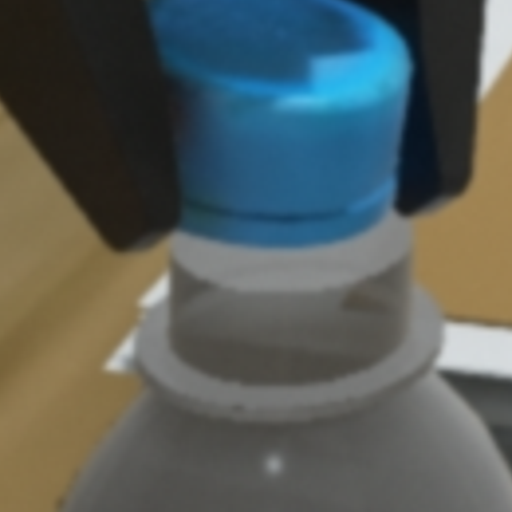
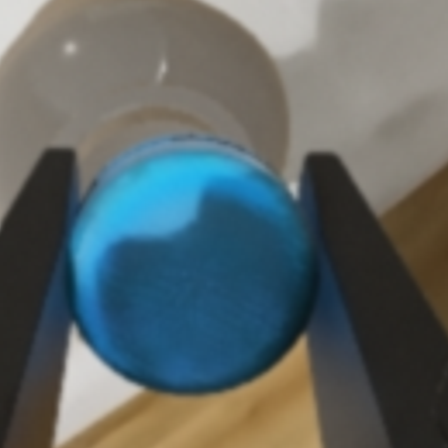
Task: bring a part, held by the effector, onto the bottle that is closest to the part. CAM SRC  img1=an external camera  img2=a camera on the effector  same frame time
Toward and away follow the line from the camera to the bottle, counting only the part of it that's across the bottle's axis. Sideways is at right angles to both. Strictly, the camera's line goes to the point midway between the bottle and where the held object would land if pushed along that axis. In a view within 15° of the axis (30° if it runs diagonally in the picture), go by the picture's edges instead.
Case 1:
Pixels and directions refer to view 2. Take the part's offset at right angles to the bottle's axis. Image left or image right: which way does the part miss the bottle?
Image right
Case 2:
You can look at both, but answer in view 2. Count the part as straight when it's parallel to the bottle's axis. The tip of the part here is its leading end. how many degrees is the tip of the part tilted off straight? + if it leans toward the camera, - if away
-10.3°
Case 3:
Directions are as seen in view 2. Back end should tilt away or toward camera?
away
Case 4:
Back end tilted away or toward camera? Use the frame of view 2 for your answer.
toward
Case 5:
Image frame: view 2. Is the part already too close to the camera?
No
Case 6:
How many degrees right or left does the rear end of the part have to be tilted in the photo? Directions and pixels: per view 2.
3.6° right.
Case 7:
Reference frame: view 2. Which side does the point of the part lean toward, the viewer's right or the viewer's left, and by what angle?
The viewer's right, 3.6°
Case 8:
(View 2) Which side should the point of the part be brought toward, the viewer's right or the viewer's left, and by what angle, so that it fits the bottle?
The viewer's left, 3.6°
